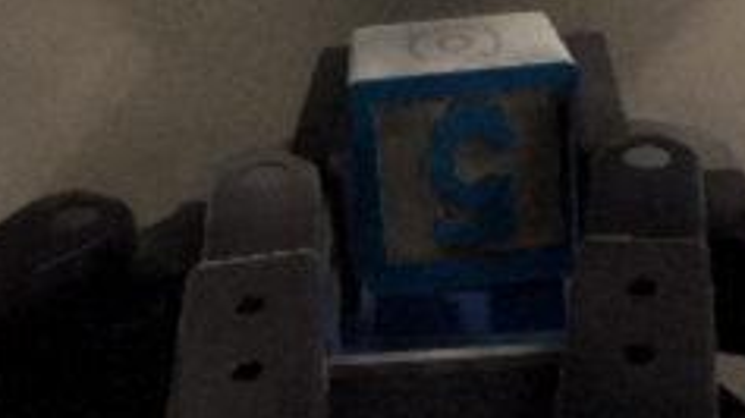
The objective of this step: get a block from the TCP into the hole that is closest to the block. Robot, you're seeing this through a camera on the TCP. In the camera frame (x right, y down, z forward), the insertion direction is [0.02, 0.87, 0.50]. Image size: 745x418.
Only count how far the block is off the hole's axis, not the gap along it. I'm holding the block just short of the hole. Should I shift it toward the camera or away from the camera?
I should shift it away from the camera.

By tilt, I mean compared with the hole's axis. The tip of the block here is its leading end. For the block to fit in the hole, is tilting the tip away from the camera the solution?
Yes

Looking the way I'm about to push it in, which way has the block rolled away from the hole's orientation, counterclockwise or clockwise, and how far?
Counterclockwise, 4°.

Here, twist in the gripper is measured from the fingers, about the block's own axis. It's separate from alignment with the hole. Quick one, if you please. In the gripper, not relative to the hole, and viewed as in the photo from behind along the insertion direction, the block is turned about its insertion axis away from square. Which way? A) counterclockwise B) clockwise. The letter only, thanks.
A

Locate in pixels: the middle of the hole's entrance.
(468, 263)

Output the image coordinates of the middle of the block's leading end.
(470, 242)

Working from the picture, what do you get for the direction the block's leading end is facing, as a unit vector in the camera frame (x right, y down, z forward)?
[0.07, 0.95, 0.30]

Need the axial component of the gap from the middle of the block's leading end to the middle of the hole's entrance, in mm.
6 mm

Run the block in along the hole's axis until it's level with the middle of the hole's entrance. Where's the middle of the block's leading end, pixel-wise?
(471, 273)
